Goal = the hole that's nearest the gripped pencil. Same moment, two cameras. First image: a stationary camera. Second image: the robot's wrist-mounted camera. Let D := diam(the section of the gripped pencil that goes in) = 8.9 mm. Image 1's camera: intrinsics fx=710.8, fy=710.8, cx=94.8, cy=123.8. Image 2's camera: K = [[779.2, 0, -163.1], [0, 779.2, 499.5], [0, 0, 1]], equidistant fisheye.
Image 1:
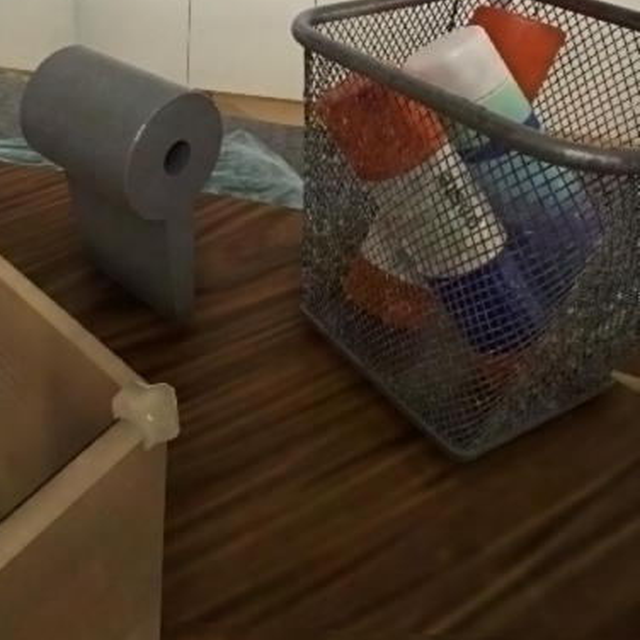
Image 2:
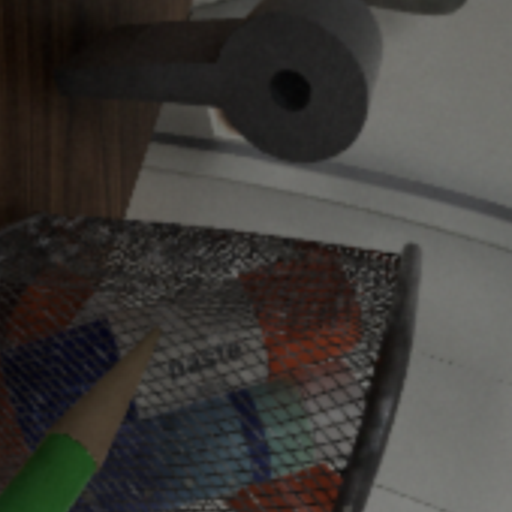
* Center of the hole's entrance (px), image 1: [177, 157]
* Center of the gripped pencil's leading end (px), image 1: [611, 372]
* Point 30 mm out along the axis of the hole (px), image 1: [256, 198]
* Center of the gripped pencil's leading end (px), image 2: [158, 329]
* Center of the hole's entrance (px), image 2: [290, 90]
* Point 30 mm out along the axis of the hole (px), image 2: [267, 130]
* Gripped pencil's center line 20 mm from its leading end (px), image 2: [90, 425]
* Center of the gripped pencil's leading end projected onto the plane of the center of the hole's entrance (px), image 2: [299, 87]
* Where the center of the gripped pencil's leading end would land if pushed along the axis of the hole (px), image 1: [174, 152]

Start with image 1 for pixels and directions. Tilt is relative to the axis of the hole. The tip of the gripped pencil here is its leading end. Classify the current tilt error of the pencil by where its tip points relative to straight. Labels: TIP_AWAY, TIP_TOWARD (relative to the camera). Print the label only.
TIP_TOWARD

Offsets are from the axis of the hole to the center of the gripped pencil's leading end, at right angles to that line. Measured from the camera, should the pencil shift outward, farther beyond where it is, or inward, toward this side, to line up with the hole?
Outward

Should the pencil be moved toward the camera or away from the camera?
away from the camera

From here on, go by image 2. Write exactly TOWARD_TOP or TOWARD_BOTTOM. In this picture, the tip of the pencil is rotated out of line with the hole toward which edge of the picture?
TOWARD_TOP
